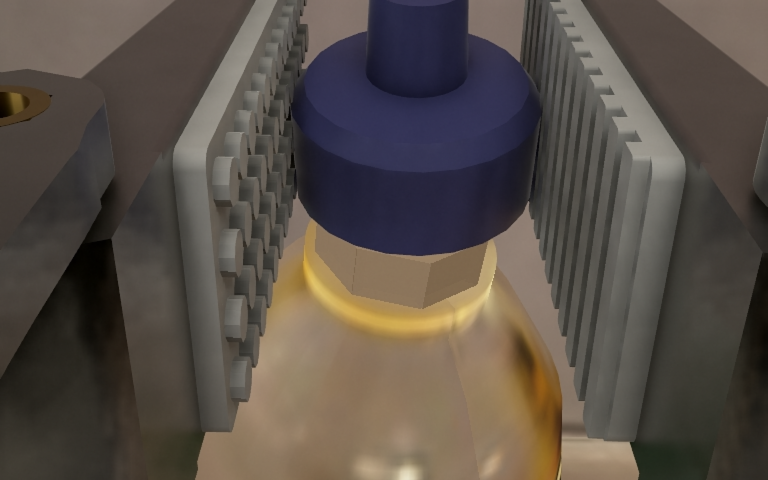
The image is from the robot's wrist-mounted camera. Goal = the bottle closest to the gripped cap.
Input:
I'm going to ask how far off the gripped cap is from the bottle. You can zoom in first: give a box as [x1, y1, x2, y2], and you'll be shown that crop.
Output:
[190, 0, 640, 450]
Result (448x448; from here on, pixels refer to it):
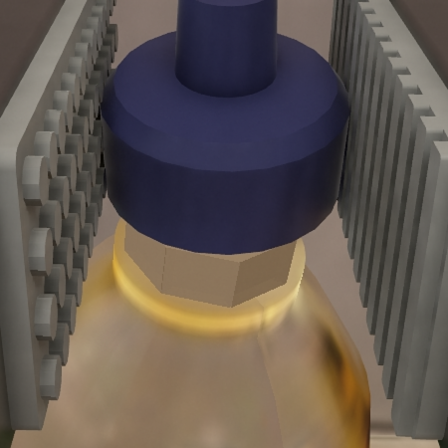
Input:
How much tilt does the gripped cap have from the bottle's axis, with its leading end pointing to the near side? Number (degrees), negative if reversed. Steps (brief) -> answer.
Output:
If it were straight, the gripped cap would be seen about 52° from end-on
It's seen about 53° from end-on
Its back end leans 53 - 52 = 1° to the far side, so its leading end points to the near side
Answer: 1
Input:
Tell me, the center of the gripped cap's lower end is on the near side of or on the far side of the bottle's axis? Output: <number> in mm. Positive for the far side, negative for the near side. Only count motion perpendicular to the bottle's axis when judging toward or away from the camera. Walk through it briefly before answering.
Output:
Leading end at (222, 176), bottle at (218, 198)
Gap along the axis ≈ 3.2 mm
Pushed straight on, it lands at (218, 199)
Its miss has a component of 0.7 px to the near side
Scale that way ≈ 5.83 px/mm
Offset = 0.7 / 5.83 = 0.1 mm
Answer: -0.1
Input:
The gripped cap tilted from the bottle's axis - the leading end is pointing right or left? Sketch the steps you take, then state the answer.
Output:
Leading end at (222, 176)
20 mm back along its center line: (227, 3)
If it were straight, that would be at (249, 7)
The difference has a component of 22.3 px left
At about 10.84 px/mm, that's 22.3 / 10.84 = 2.1 mm
Its back end leans asin(2.1 / 20) = 6° that way, so its leading end points right
Answer: Right
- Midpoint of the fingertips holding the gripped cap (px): (224, 61)
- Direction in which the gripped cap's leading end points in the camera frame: [0.00, 0.75, 0.66]
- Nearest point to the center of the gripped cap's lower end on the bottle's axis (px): (222, 176)
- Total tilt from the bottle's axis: 6 degrees
